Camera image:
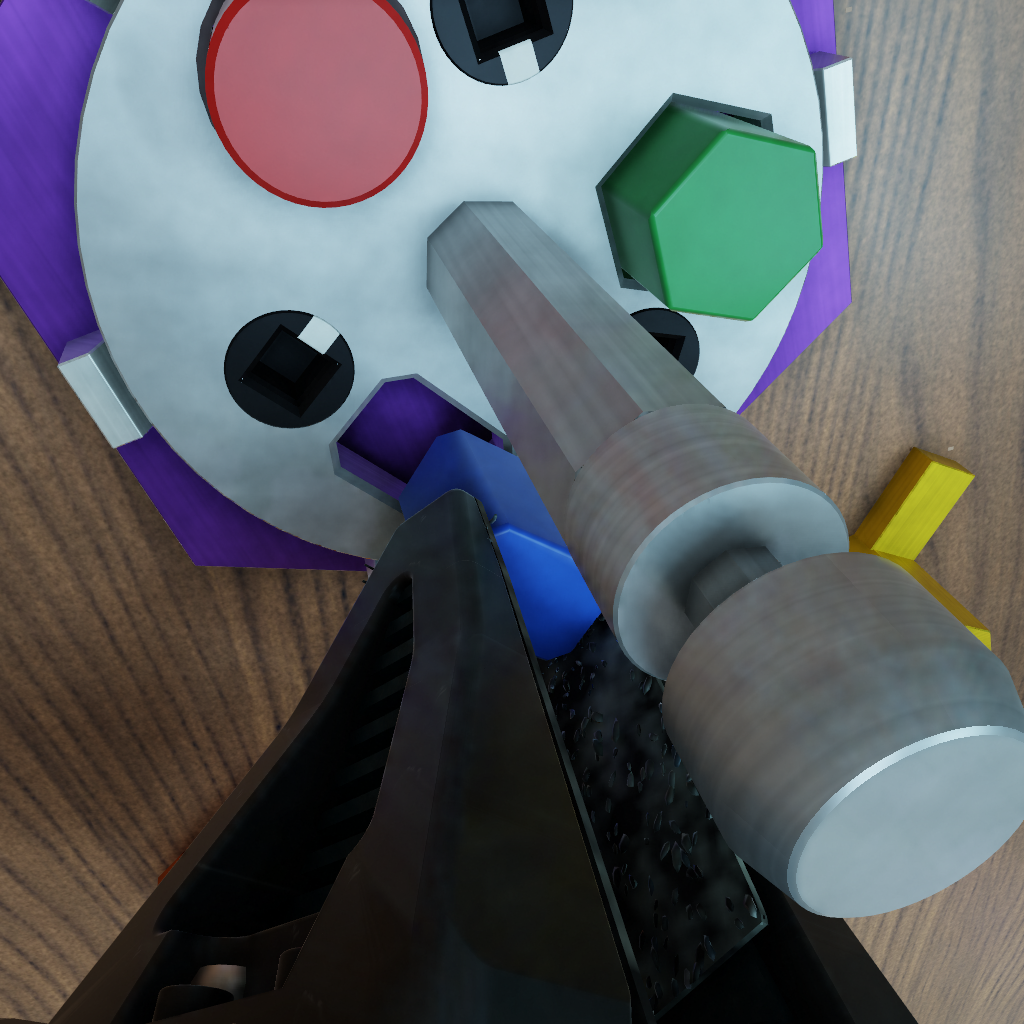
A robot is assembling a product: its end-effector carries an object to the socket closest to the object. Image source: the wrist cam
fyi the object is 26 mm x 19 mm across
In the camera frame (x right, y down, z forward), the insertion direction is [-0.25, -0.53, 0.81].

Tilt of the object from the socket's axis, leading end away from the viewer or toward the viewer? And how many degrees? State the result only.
Away, 1 degree
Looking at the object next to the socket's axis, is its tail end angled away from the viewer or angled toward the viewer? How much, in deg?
Toward, 1 degree
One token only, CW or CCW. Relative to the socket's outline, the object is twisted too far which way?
CCW
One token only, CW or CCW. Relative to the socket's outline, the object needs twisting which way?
CW
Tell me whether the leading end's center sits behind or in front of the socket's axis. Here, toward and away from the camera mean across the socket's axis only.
Behind
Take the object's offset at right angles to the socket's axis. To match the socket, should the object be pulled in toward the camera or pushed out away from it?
Pulled in
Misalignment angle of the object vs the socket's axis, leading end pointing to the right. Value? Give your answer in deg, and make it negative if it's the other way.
-1
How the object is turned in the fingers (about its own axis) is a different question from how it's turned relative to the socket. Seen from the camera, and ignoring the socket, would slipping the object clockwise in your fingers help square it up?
Yes
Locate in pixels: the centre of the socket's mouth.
[424, 456]
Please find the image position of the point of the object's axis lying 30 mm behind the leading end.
[526, 591]
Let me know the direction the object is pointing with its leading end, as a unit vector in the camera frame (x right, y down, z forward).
[-0.27, -0.51, 0.82]
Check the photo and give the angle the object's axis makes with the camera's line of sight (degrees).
33 degrees
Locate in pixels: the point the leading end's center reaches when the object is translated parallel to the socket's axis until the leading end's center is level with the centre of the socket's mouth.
[474, 484]
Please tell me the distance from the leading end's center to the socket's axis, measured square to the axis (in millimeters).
11.2 mm
